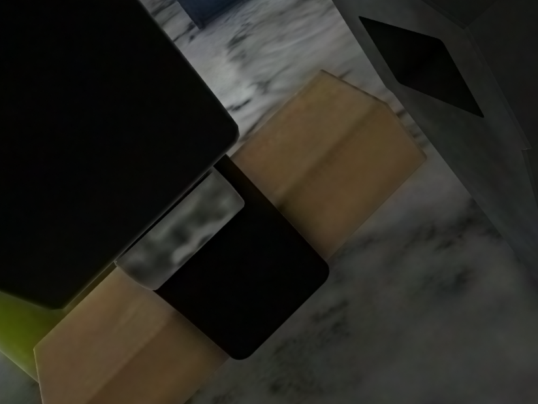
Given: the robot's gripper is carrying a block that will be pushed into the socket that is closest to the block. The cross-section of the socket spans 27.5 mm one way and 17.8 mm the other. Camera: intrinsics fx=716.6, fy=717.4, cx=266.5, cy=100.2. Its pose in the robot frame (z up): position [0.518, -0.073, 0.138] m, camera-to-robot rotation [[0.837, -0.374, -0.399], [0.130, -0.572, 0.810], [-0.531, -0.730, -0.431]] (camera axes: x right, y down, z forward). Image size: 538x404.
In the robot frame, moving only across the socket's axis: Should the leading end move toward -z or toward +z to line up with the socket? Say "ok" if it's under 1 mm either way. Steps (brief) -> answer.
Move toward the bottom of the picture ≈ -1.0 mm, along [0.31, -0.43, -0.85]
Move away from the viewer ≈ -3.4 mm, along [-0.50, 0.69, -0.53]
z: -1.0 × -0.85 + -3.4 × -0.53 = 2.7 mm
Answer: +z

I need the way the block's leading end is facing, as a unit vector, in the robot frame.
[0.82, 0.57, 0.08]

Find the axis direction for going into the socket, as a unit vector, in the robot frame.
[0.81, 0.58, 0.00]

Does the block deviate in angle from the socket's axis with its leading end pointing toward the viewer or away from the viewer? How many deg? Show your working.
Leading end at x=372, y=110
50 mm back along its center line: x=175, y=303
If it were straight, that would be at x=162, y=293
The difference has a component of 2.2 px away from the viewer
At about 0.75 px/mm, that's 2.2 / 0.75 = 2.9 mm
Its rear end leans asin(2.9 / 50) = 3° that way, so its leading end points toward the viewer
Answer: Toward, 3°

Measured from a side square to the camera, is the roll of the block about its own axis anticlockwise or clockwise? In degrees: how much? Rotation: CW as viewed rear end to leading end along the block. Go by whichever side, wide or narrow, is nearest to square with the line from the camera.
Clockwise, 34°

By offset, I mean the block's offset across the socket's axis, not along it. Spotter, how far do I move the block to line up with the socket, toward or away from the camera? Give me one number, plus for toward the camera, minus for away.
+3.4 mm

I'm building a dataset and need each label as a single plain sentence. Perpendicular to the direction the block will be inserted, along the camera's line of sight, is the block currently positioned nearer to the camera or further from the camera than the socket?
It is positioned further from the camera.

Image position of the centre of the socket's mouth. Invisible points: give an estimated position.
x=417, y=63

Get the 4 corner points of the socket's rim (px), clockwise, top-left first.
x=357, y=15, x=441, y=39, x=485, y=119, x=398, y=82

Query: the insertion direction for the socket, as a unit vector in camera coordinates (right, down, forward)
[0.76, -0.64, 0.15]

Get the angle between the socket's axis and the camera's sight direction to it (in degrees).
71°

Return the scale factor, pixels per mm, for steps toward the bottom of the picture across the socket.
5.5

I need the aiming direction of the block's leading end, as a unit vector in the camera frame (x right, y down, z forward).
[0.72, -0.69, 0.10]

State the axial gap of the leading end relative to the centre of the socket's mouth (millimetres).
11.2 mm

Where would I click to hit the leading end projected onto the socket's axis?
x=372, y=102

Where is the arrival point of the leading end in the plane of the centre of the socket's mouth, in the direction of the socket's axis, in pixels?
x=416, y=72
